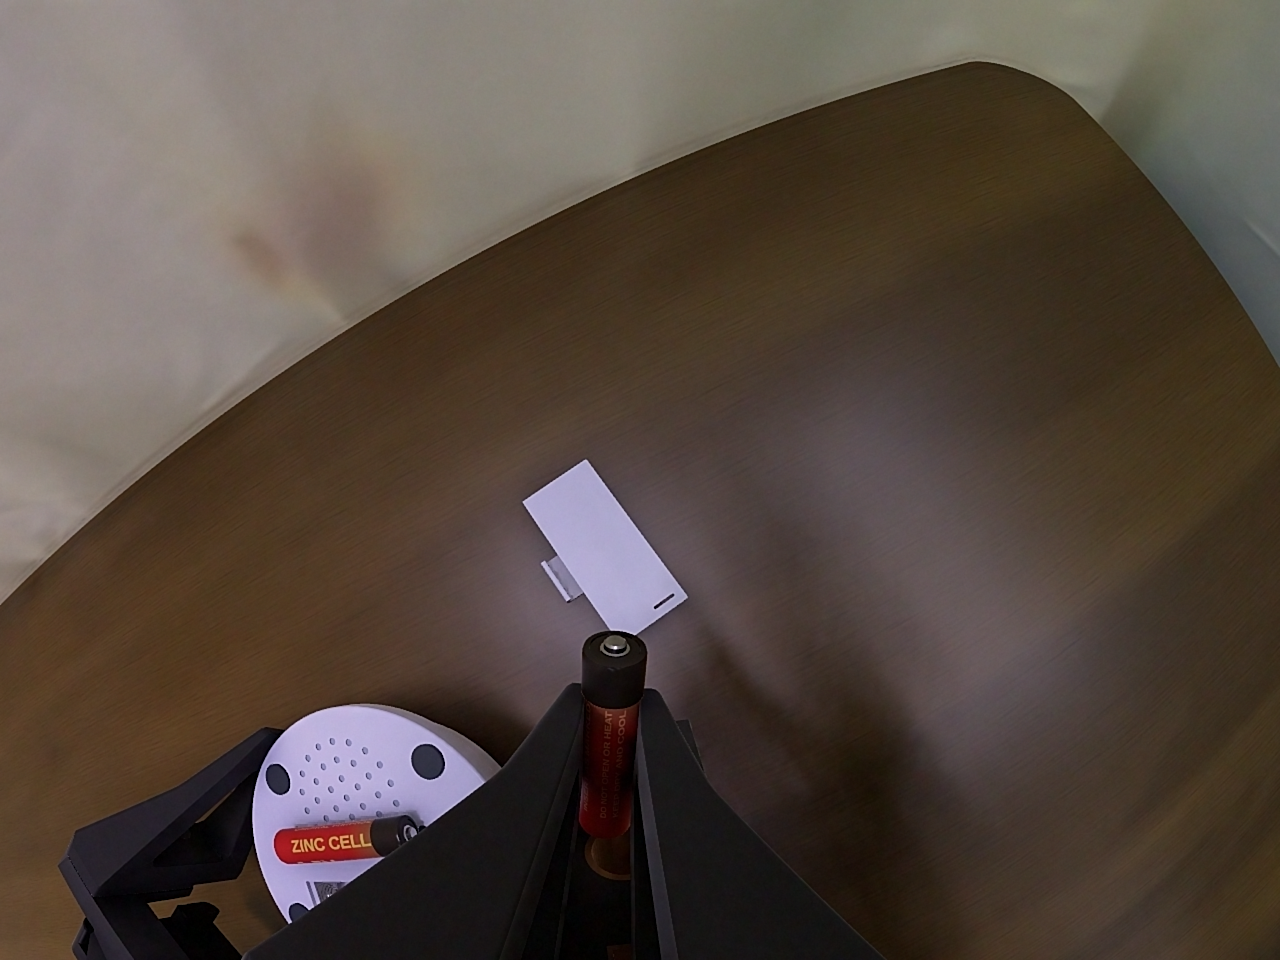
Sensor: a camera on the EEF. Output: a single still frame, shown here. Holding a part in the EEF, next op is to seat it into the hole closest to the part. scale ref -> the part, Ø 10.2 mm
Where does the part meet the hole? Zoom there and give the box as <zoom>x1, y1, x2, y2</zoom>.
<zoom>460, 660, 720, 920</zoom>
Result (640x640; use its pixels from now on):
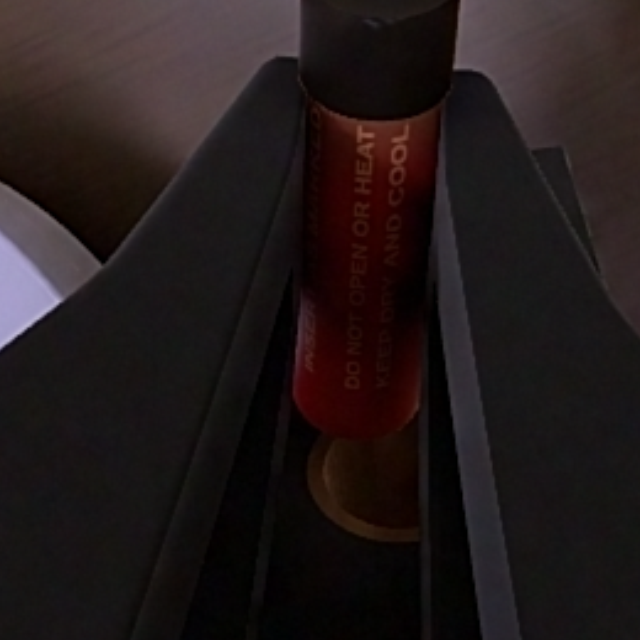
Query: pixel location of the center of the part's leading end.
(357, 395)
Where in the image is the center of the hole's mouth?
(402, 467)
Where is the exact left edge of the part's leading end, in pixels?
(292, 396)
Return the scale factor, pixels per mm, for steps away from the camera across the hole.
9.9
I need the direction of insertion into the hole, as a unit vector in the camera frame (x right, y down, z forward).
[0.03, 0.94, 0.33]
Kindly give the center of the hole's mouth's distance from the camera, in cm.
12.5 cm
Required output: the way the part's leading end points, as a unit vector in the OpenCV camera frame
[-0.07, 0.94, 0.35]
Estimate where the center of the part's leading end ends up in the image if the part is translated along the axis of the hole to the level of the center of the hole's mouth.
(357, 400)
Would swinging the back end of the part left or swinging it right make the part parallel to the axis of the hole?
left
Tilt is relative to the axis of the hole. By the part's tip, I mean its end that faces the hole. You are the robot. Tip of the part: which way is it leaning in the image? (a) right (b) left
b
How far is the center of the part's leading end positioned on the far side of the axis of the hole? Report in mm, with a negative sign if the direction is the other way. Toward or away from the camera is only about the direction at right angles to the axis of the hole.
7.4
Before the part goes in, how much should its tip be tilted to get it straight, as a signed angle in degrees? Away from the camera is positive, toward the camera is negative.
-2°
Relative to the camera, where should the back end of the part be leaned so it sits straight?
Away from the camera
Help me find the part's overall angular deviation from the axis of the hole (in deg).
6°
